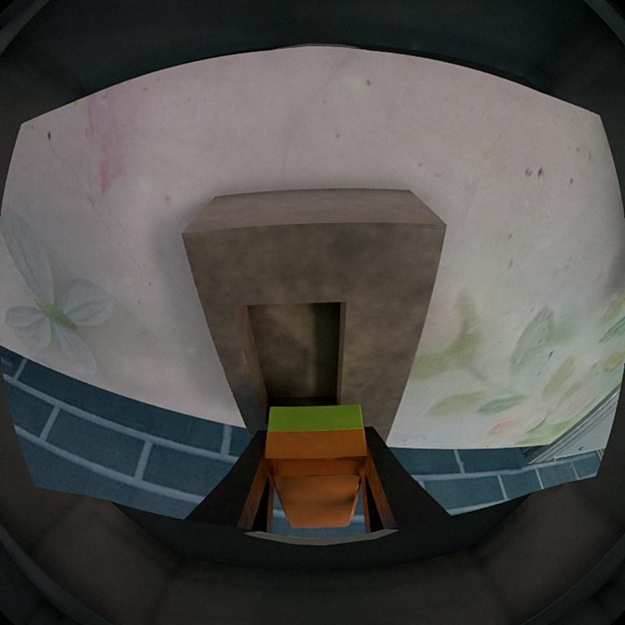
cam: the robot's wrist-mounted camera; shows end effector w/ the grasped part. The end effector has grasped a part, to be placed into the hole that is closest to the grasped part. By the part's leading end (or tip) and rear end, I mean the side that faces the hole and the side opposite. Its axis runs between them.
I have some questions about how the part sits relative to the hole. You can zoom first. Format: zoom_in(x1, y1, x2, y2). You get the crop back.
zoom_in(180, 160, 570, 550)
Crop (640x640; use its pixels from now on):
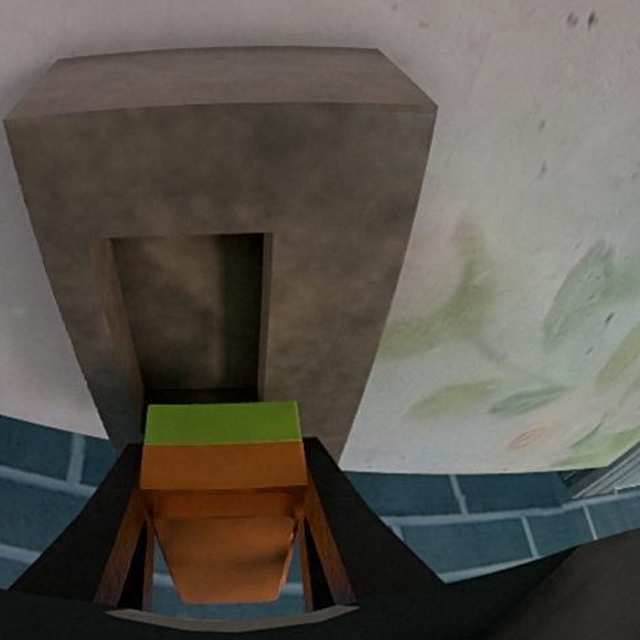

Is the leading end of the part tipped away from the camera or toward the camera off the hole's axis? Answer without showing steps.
Away

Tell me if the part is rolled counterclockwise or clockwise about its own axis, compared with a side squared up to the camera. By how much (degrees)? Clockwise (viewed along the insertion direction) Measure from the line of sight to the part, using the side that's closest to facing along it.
Counterclockwise, 0.8°

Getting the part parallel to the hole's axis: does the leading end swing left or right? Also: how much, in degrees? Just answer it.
Left, 0.5°

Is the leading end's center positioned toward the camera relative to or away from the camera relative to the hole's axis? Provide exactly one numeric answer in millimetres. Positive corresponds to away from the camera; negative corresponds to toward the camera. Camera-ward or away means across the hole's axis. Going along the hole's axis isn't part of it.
36

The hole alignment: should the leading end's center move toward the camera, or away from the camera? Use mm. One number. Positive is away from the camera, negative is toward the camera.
-36

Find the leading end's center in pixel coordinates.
(225, 480)

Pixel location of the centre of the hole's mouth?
(191, 357)

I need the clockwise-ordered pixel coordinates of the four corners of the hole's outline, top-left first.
(85, 238), (273, 232), (261, 431), (140, 433)

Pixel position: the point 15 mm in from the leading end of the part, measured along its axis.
(226, 532)

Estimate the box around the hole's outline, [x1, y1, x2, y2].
[85, 232, 273, 433]

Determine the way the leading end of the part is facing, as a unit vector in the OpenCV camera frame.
[-0.01, -0.54, 0.84]

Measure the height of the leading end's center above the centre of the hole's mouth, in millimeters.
12 mm

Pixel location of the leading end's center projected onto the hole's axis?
(190, 404)

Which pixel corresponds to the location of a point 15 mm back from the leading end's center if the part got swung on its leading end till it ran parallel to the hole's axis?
(227, 535)

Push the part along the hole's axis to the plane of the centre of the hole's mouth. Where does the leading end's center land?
(224, 440)

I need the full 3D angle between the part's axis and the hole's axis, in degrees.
5.9°
